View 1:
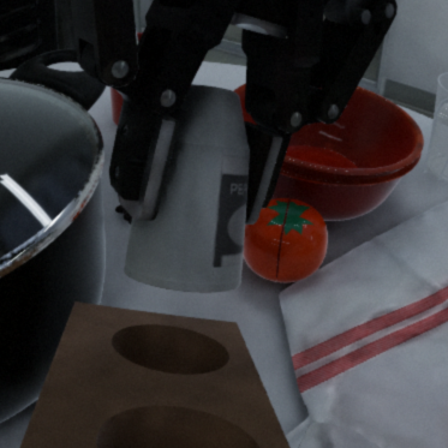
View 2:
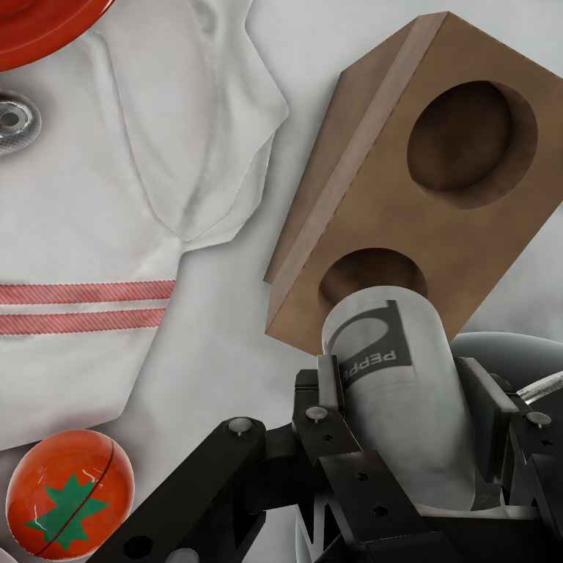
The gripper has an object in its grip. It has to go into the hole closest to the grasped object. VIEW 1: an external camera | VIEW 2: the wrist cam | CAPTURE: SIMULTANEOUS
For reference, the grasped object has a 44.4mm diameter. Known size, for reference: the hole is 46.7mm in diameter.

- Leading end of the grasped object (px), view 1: (182, 276)
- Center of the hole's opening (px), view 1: (170, 347)
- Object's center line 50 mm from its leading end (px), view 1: (197, 144)
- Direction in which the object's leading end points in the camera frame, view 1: [-0.10, 0.99, 0.07]
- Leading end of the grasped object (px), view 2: (381, 335)
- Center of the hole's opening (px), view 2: (372, 298)
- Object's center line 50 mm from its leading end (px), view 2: (405, 440)
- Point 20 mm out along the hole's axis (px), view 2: (377, 322)
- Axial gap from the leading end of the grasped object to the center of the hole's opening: 0.029 m
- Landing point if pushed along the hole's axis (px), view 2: (371, 298)
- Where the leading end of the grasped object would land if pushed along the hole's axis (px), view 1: (170, 347)
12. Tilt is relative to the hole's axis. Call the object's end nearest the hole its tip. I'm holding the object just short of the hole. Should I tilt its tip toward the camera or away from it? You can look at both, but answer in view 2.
Away from the camera.
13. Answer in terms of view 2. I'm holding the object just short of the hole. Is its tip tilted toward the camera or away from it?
Toward the camera.
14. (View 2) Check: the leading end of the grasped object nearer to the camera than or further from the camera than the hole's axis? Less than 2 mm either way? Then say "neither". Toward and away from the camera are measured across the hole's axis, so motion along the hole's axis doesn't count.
neither
